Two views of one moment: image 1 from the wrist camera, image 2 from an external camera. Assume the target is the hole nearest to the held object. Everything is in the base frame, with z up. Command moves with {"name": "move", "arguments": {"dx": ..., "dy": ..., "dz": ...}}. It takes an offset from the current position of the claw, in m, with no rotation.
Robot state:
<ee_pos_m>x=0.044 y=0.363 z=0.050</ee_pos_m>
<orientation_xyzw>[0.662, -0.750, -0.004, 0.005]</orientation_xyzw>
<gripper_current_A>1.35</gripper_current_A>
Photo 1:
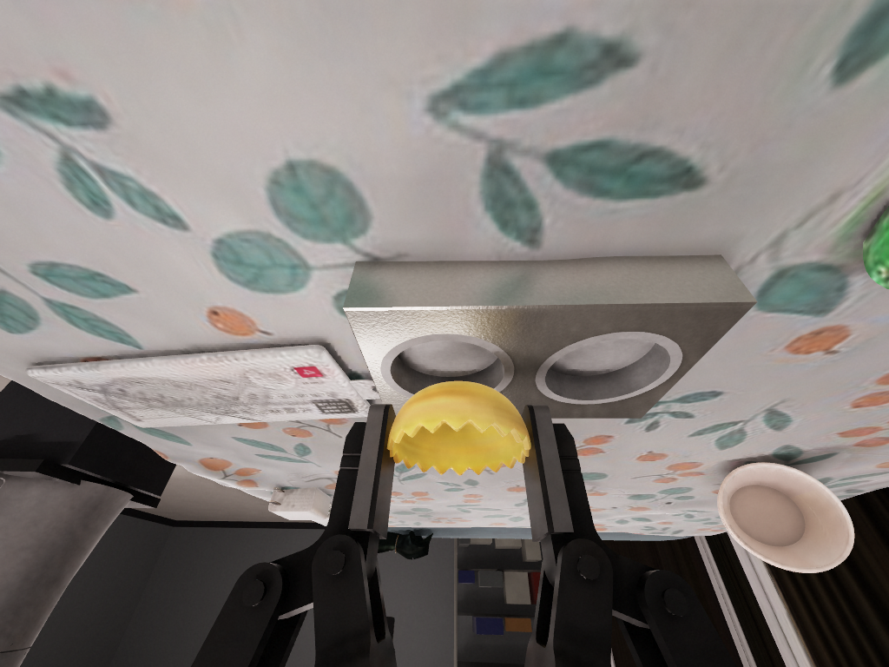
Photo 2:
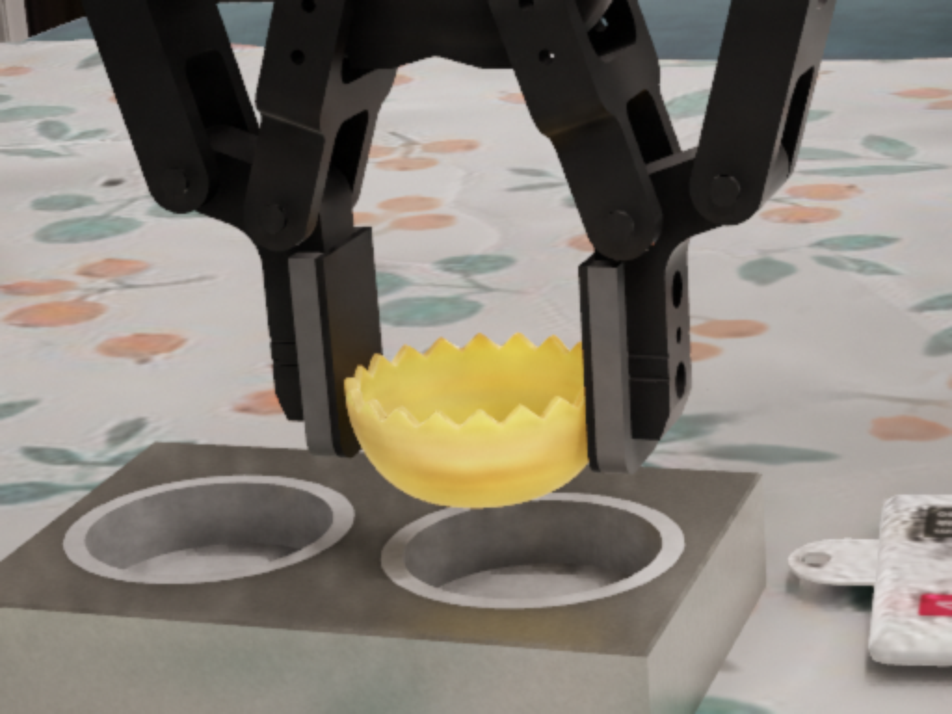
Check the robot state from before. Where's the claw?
x=0.044 y=0.363 z=0.050

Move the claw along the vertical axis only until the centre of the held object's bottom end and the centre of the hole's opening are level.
{"name": "move", "arguments": {"dx": 0.000, "dy": 0.000, "dz": -0.015}}
